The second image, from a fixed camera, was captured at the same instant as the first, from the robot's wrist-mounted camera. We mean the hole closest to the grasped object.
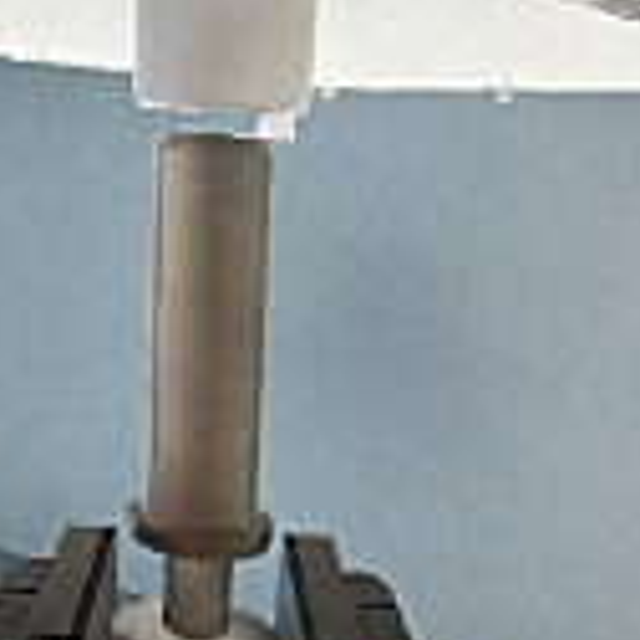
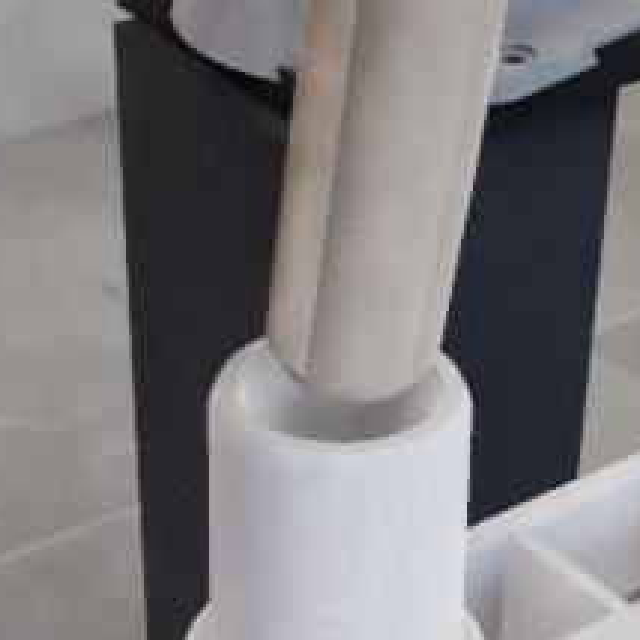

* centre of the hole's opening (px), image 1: (221, 109)
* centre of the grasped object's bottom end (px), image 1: (214, 129)
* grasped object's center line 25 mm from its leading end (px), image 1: (200, 340)
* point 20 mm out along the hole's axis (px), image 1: (213, 285)
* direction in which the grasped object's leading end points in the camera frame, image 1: [0.07, -0.95, -0.31]
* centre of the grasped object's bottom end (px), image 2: (344, 364)
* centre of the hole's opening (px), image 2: (339, 385)
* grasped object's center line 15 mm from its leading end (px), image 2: (370, 186)
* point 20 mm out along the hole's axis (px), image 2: (344, 142)
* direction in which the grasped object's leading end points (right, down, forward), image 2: [-0.09, 0.76, 0.65]
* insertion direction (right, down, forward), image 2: [0.01, 0.78, 0.63]
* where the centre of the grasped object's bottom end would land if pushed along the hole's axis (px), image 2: (343, 389)
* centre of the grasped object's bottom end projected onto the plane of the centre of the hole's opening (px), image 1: (215, 109)

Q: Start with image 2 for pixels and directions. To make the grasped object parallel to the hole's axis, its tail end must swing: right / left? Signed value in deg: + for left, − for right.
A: 6

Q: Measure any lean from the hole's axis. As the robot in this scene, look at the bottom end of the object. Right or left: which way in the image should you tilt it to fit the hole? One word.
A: right

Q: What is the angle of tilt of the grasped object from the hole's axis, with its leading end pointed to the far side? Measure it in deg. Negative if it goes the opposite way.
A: 1

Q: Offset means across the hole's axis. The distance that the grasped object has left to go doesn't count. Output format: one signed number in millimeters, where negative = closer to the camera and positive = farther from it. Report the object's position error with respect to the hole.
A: -0.7

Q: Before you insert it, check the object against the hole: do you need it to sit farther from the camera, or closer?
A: Farther

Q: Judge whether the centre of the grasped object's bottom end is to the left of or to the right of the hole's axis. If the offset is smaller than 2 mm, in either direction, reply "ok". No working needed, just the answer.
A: ok

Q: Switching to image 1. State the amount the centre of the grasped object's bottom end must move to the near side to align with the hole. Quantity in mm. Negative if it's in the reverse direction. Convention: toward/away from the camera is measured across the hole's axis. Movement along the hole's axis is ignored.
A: 0.3

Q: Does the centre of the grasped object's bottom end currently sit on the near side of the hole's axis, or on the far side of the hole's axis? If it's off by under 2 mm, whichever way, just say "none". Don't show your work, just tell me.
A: none

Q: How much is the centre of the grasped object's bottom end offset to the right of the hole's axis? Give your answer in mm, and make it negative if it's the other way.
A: -0.7
